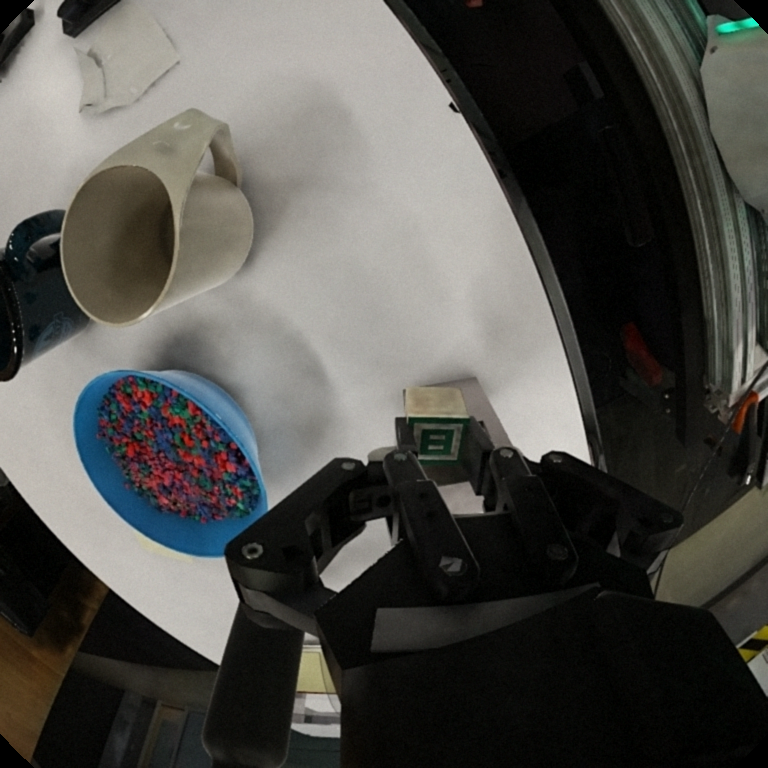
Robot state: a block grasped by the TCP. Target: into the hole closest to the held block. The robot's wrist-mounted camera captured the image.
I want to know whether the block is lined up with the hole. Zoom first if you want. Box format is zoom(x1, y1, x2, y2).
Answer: zoom(320, 340, 520, 540)
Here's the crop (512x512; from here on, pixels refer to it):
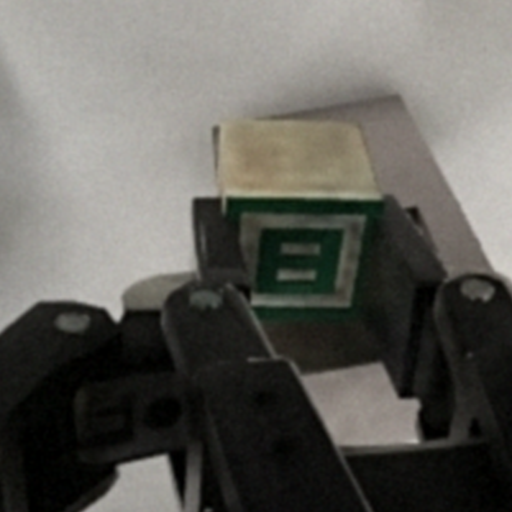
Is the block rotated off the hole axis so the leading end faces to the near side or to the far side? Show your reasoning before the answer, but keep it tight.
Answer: If it were straight, the block would be seen about 54° from end-on
It's seen about 51° from end-on
Its back end leans 54 - 51 = 3° to the near side, so its leading end points to the far side
So: far side
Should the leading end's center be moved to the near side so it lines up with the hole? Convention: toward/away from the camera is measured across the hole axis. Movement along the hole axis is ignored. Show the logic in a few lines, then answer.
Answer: Leading end at (285, 274), hole at (367, 252)
Gap along the axis ≈ 6.2 mm
Pushed straight in, it lands at (288, 298)
Its miss has a component of 35.2 px to the near side
Scale that way ≈ 2.78 px/mm
Offset = 35.2 / 2.78 = 12.7 mm
So: no
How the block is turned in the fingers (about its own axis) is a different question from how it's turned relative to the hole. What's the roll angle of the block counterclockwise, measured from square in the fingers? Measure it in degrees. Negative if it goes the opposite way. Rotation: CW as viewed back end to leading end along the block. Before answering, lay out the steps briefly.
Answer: Across its leading end, its midline runs from (215, 272) to (353, 274)
Square in the fingers, that would run from (215, 275) to (352, 272)
So it's rolled about 3° clockwise
So: -3
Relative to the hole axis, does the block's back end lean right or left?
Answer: right
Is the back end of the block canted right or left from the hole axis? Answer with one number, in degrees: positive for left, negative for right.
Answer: -13
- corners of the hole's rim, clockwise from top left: (292, 228), (417, 205), (450, 278), (309, 305)
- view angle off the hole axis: 55°
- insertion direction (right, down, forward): [0.19, 0.89, 0.41]
